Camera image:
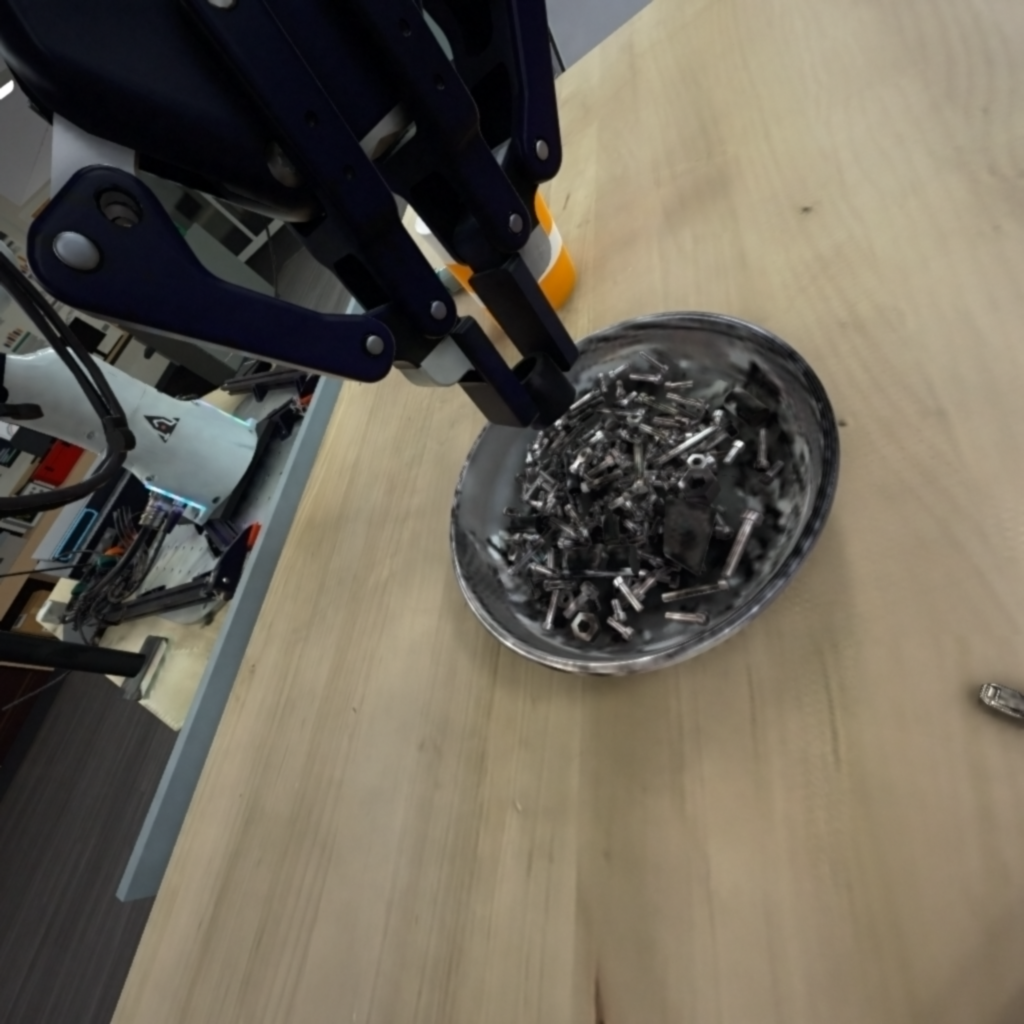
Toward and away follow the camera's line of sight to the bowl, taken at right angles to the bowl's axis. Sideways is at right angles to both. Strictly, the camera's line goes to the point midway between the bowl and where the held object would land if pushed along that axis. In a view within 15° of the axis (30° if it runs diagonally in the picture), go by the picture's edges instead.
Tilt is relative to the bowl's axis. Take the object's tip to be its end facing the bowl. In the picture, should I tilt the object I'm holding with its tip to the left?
Yes
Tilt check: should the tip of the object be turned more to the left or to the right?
left
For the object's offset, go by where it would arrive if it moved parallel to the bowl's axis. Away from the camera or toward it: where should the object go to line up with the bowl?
Toward it
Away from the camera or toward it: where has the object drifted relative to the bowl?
Away from it
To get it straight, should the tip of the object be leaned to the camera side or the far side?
Lean it 15° to the far side.
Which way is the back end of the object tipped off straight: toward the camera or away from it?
The back end is tipped away from the camera.
